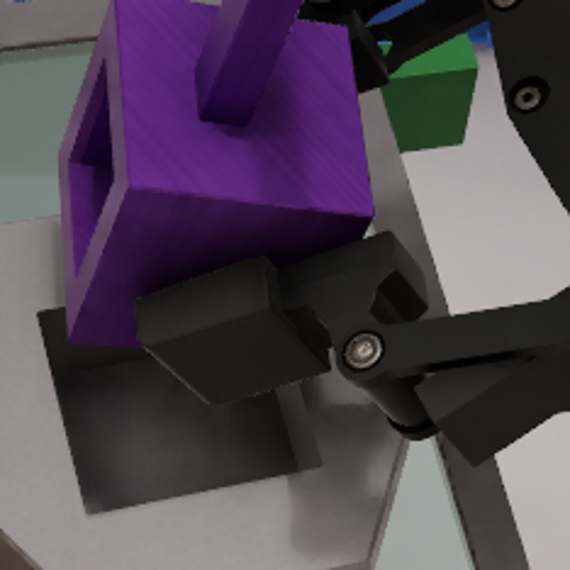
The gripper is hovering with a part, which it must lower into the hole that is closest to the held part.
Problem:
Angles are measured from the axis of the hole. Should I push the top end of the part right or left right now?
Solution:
Left
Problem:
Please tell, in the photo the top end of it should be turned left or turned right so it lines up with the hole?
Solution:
left
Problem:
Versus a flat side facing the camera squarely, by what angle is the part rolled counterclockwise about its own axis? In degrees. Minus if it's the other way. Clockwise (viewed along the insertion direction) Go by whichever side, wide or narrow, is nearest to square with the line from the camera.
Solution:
23
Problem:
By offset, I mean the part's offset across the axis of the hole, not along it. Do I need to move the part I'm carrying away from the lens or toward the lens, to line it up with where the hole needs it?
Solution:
I need to move it toward the lens.
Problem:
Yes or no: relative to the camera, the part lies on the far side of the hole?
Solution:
Yes
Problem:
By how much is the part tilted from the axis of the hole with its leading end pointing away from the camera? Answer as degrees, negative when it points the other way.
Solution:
-3
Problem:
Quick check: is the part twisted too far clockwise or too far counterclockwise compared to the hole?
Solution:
clockwise
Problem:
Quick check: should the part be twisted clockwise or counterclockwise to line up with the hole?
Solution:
counterclockwise
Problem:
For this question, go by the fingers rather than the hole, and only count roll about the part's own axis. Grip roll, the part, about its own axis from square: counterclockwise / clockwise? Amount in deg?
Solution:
clockwise, 1°
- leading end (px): [175, 258]
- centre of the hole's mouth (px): [179, 388]
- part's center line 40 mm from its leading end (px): [258, 70]
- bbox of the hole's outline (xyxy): [35, 271, 323, 516]
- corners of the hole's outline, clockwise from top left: [35, 311], [265, 271], [323, 466], [86, 516]
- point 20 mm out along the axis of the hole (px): [179, 312]
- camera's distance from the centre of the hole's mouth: 27.9 cm
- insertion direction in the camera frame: [-0.20, 0.45, 0.87]
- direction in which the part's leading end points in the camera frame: [-0.42, 0.48, 0.77]
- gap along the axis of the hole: 11 mm
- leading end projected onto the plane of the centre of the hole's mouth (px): [175, 303]
